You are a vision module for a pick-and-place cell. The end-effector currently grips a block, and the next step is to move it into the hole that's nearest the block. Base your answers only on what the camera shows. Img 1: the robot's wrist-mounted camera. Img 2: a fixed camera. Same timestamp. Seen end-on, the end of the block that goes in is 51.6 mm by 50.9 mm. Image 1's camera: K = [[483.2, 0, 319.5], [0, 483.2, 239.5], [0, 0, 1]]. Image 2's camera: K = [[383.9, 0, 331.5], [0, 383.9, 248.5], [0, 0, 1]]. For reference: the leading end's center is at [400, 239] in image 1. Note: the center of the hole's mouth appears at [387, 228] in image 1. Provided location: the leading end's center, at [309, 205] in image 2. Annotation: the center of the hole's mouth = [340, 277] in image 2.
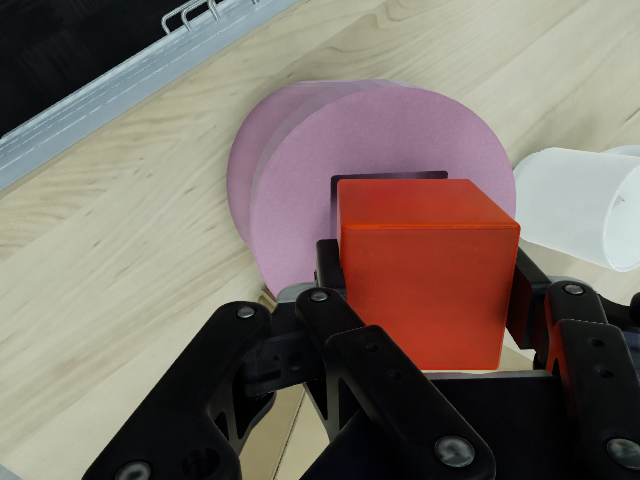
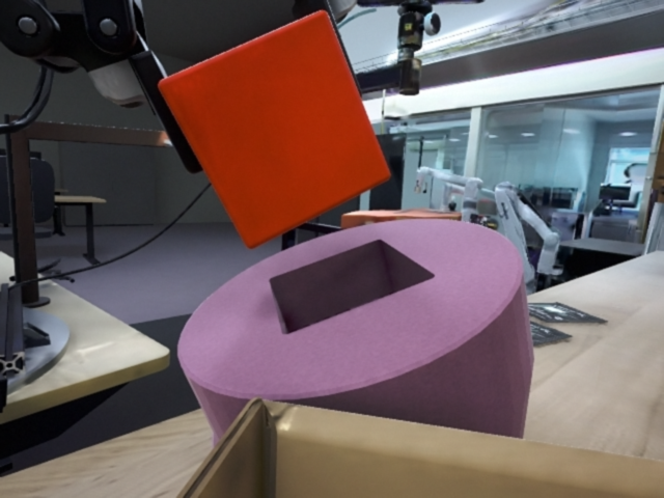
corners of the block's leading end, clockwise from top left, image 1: [336, 178], [471, 177], [458, 295], [336, 295]
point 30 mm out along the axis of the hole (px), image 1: [405, 256]
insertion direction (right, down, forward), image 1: [-0.13, -0.40, 0.91]
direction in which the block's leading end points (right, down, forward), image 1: [0.02, -0.37, 0.93]
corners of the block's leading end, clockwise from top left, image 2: [246, 224], [350, 172], [393, 178], [249, 252]
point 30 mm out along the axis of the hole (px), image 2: [318, 203]
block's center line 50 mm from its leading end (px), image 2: [244, 71]
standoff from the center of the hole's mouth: 29 mm
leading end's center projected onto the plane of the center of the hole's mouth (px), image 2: [330, 274]
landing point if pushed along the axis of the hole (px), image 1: [382, 213]
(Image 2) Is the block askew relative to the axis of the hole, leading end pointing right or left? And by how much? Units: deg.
right, 9 degrees
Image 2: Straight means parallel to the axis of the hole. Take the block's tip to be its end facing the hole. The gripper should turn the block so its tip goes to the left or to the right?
So the tip goes to the left.
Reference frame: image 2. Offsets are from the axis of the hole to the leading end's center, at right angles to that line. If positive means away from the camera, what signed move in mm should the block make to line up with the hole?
-7 mm
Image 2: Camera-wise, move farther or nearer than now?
Nearer
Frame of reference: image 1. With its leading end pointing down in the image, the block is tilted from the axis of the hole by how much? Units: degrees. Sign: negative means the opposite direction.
2
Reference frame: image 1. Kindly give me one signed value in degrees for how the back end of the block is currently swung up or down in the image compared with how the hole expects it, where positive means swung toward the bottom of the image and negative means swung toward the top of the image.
-2°
